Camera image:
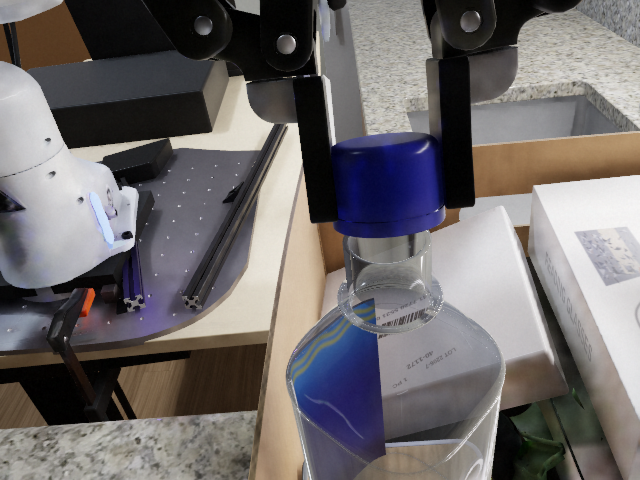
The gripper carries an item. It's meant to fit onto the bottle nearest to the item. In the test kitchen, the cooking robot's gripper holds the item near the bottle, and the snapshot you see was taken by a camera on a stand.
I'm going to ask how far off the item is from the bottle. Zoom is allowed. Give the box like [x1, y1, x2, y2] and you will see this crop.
[260, 70, 490, 300]
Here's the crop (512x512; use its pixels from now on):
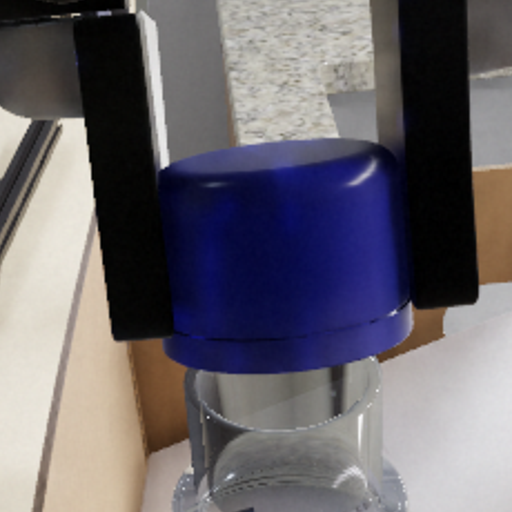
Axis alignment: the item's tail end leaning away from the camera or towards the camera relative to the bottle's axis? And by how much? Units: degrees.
Away, 18°
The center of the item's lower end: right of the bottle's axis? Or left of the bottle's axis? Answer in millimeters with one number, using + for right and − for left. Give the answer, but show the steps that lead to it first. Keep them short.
Lower end at [286, 335], bottle at [281, 377]
Gap along the axis ≈ 7.3 mm
Pushed straight on, it lands at [288, 383]
Its miss has a component of 6.1 px right
Scale that way ≈ 7.92 px/mm
Offset = 6.1 / 7.92 = 0.8 mm
Answer: 0.8
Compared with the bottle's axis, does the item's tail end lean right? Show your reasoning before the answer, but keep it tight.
Lower end at [286, 335]
20 mm back along its center line: [271, 174]
If it were straight, that would be at [279, 189]
The difference has a component of 6.8 px left
At about 8.7 px/mm, that's 6.8 / 8.7 = 0.8 mm
Its tail end leans asin(0.8 / 20) = 2° that way, so its lower end points right
Answer: No
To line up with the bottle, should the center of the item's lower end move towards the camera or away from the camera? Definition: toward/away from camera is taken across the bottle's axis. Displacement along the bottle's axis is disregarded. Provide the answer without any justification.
Away
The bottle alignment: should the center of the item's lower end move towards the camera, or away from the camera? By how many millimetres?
Away, 1.5 mm
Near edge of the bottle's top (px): [284, 439]
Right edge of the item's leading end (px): [412, 324]
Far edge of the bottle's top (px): [279, 322]
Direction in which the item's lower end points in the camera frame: [0.12, 0.95, 0.30]
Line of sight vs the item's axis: 74°
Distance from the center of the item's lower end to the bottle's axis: 1.7 mm
